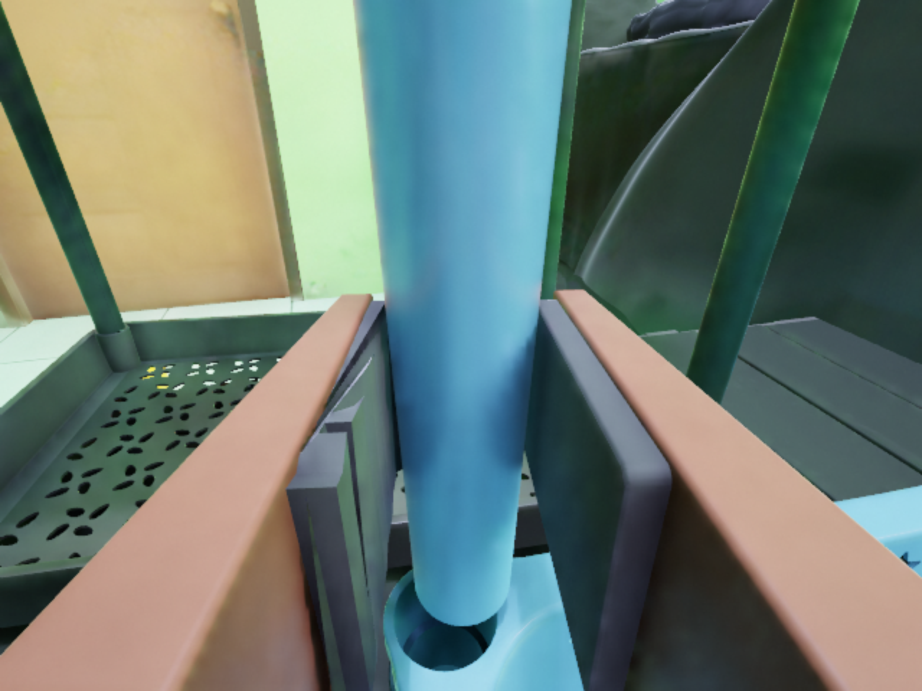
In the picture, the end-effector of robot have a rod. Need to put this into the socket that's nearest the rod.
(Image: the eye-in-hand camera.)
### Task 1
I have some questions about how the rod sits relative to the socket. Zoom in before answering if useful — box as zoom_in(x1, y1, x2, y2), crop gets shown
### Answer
zoom_in(190, 161, 720, 691)
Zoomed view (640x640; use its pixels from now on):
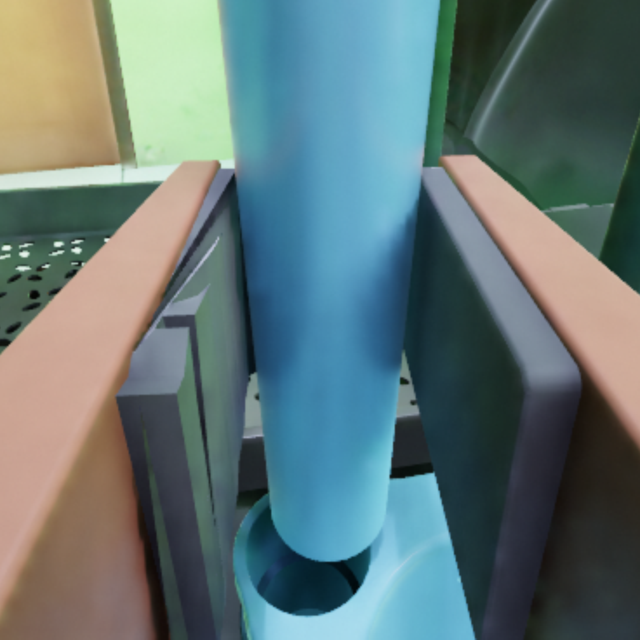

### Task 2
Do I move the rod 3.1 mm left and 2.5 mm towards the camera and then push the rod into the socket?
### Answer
Yes. It's already straight, so go ahead.

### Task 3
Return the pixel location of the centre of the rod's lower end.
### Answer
(328, 507)

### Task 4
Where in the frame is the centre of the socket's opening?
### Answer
(308, 545)

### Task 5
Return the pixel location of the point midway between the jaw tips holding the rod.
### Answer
(330, 265)

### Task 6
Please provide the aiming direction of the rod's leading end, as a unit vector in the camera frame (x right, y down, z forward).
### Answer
[0.00, 0.88, 0.48]

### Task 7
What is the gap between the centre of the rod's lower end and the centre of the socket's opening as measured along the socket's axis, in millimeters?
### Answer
5.7 mm

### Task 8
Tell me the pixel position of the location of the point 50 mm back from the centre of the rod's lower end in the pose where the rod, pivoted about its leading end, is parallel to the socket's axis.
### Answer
(335, 225)

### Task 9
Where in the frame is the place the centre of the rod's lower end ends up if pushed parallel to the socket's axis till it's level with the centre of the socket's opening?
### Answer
(327, 530)
